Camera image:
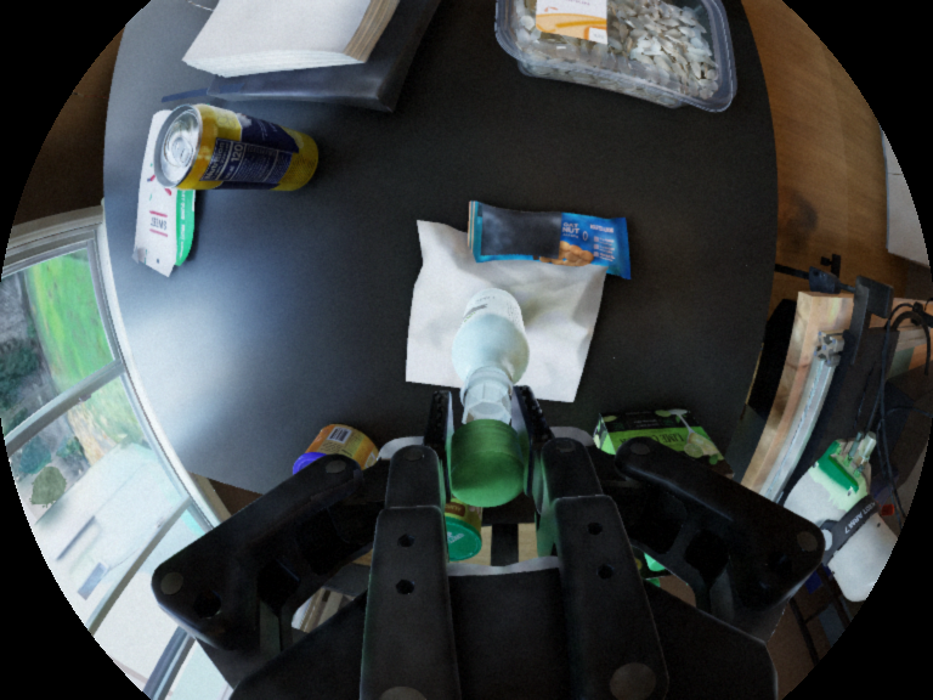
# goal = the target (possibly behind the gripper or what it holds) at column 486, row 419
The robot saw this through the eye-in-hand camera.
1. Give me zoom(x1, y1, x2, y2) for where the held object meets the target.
zoom(410, 340, 560, 490)
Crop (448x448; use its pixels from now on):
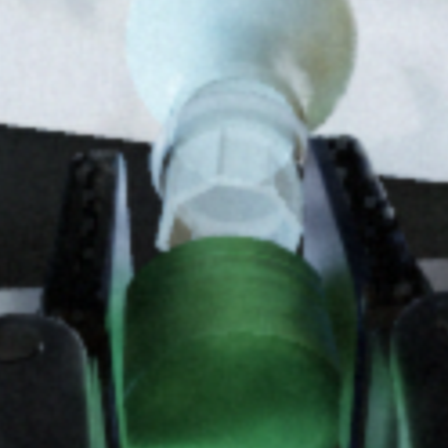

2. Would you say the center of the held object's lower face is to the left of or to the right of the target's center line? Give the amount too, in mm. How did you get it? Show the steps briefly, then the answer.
Leading end at [225, 324], target at [229, 237]
Gap along the axis ≈ 23.8 mm
Pushed straight on, it lands at [232, 214]
Its miss has a component of 2.0 px to the right
Scale that way ≈ 7.14 px/mm
Offset = 2.0 / 7.14 = 0.3 mm
Answer: 0.3 mm right

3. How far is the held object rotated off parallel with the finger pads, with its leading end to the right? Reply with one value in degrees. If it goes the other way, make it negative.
0

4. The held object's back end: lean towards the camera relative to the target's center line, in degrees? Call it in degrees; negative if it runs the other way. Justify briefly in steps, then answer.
Leading end at [225, 324]
10 mm back along its center line: [229, 381]
If it were straight, that would be at [220, 382]
The difference has a component of 1.6 px nearer to the camera
At about 6.54 px/mm, that's 1.6 / 6.54 = 0.2 mm
Its back end leans asin(0.2 / 10) = 1° that way, so its leading end points further from the camera
Answer: 1

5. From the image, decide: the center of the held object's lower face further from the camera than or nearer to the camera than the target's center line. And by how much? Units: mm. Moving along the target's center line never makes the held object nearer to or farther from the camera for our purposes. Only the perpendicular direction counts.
4.0 mm nearer

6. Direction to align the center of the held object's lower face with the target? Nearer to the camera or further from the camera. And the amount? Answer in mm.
4.0 mm further

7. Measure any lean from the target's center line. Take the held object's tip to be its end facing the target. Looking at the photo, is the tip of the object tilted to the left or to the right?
To the left.

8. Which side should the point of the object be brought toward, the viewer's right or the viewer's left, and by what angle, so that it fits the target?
The viewer's right, 5°
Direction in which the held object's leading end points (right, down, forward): [0.00, -0.36, 0.93]
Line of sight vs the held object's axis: 39 degrees
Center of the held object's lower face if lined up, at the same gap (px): [220, 349]
